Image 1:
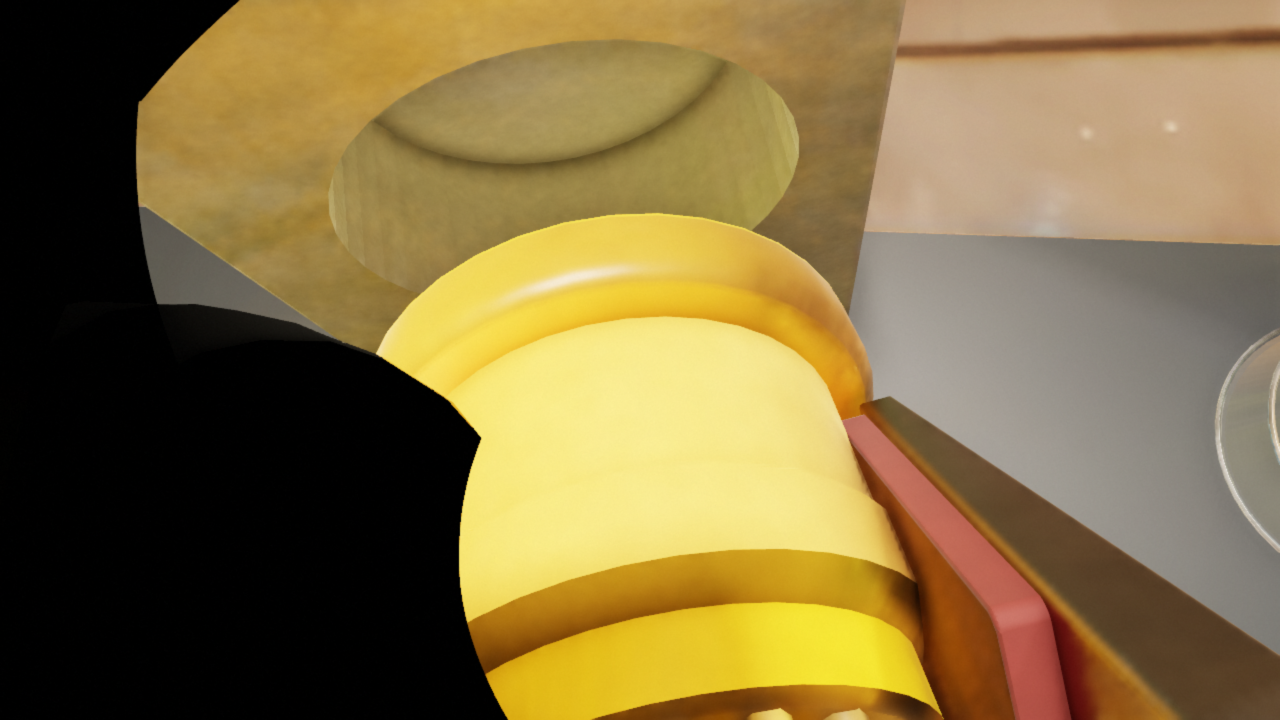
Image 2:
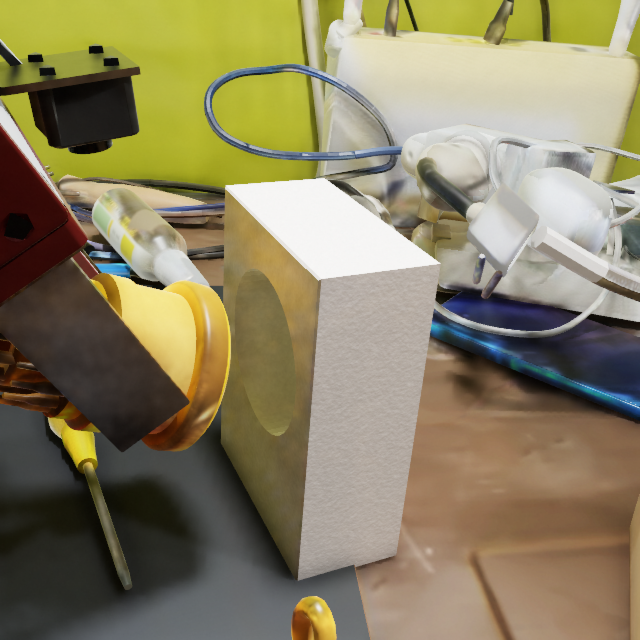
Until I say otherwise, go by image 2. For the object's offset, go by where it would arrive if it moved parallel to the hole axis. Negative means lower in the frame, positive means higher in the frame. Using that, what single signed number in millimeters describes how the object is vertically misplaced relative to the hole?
-1.2 mm
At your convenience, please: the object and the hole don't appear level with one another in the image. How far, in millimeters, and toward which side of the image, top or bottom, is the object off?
Toward the bottom, 1.2 mm
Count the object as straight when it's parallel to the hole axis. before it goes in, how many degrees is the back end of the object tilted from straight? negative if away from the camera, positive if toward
+15°
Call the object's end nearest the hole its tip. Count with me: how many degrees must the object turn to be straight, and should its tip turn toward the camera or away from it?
15 degrees, toward the camera.
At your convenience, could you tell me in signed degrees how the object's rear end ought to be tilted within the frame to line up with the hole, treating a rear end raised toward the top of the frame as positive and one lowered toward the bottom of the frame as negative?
-17°
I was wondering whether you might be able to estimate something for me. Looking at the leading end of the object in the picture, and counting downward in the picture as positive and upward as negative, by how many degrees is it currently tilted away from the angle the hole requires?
+17°
